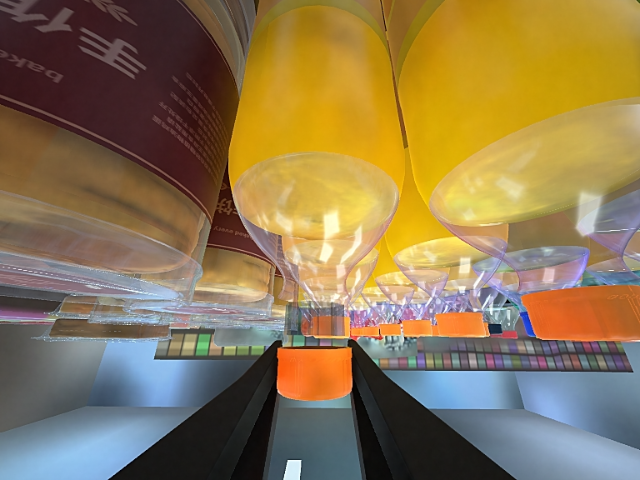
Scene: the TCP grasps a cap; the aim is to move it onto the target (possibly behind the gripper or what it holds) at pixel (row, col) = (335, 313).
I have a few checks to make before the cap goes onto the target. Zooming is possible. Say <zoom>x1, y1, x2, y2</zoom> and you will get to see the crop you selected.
<zoom>240, 300, 370, 430</zoom>
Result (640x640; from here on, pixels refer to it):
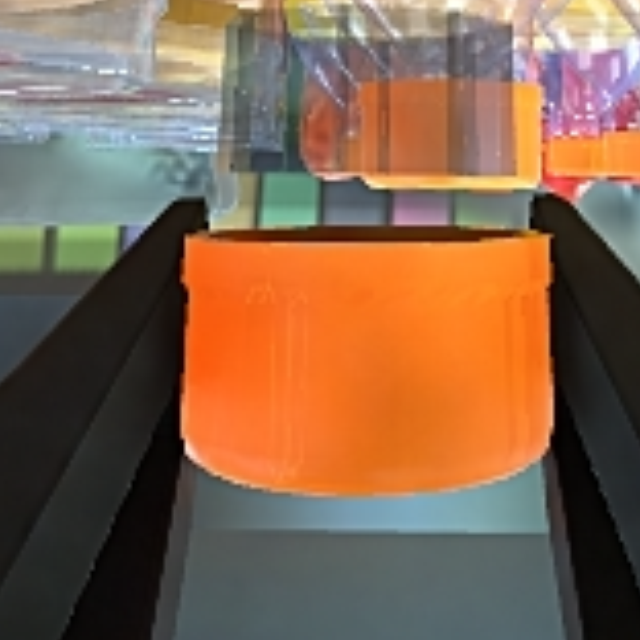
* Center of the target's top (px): (363, 174)
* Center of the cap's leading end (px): (368, 233)
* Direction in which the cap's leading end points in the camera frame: [0.00, -0.92, 0.38]

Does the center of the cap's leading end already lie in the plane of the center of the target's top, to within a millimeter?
No
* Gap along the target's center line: 4.7 mm
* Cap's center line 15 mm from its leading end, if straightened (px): (364, 436)
